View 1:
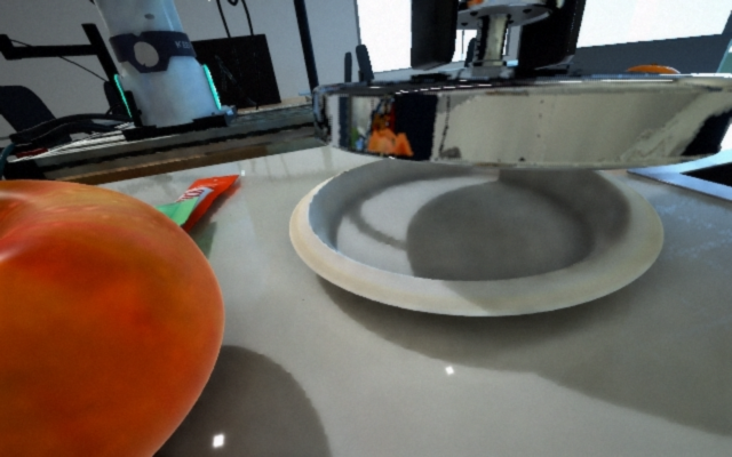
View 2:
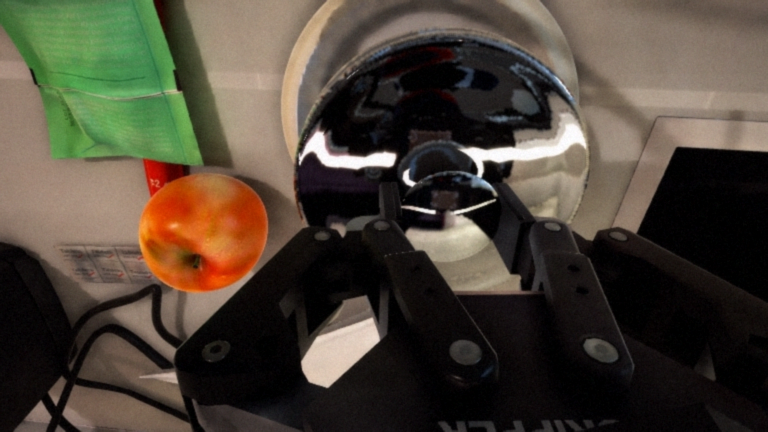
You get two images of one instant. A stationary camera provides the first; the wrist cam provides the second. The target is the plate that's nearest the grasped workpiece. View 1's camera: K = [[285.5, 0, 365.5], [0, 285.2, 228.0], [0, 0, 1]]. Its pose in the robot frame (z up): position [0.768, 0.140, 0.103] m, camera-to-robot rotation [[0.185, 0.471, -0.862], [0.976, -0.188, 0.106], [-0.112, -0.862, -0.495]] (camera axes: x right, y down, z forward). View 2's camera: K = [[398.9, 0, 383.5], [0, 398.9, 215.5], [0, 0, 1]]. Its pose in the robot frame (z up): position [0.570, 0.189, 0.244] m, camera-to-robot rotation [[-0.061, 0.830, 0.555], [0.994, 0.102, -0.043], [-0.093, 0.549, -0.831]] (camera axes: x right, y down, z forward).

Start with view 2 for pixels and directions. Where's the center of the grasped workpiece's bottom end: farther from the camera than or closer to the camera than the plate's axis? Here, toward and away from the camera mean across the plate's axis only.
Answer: Farther

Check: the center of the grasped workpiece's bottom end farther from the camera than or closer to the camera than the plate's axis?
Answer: Farther

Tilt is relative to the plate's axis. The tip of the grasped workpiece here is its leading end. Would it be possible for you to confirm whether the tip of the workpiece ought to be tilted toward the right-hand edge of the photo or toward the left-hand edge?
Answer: It ought to be tilted toward the right-hand edge.

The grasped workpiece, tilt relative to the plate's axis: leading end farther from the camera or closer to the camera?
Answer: Farther
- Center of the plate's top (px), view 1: [449, 191]
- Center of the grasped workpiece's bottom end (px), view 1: [476, 132]
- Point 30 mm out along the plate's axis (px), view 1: [451, 126]
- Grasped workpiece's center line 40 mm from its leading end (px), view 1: [494, 10]
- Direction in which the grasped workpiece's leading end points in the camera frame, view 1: [0.02, 0.90, 0.44]
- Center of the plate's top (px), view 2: [425, 132]
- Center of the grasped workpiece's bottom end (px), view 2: [436, 176]
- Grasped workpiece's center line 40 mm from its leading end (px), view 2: [449, 220]
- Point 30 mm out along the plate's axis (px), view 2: [425, 157]
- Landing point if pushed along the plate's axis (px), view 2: [435, 151]
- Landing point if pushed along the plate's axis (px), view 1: [471, 196]
